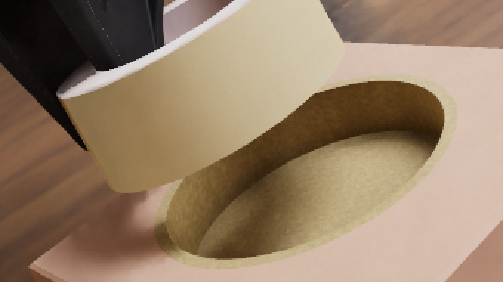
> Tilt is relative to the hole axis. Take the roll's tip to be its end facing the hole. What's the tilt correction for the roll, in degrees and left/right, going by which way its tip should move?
5° left
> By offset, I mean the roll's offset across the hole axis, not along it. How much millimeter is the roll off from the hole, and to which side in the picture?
12.0 mm to the left
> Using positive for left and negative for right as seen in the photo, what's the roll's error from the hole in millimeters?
+12.0 mm
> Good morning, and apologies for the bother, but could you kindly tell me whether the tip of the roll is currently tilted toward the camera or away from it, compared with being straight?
Toward
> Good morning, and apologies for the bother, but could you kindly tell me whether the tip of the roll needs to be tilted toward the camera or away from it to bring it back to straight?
Away
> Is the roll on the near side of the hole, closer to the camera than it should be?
No
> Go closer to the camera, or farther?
Closer.
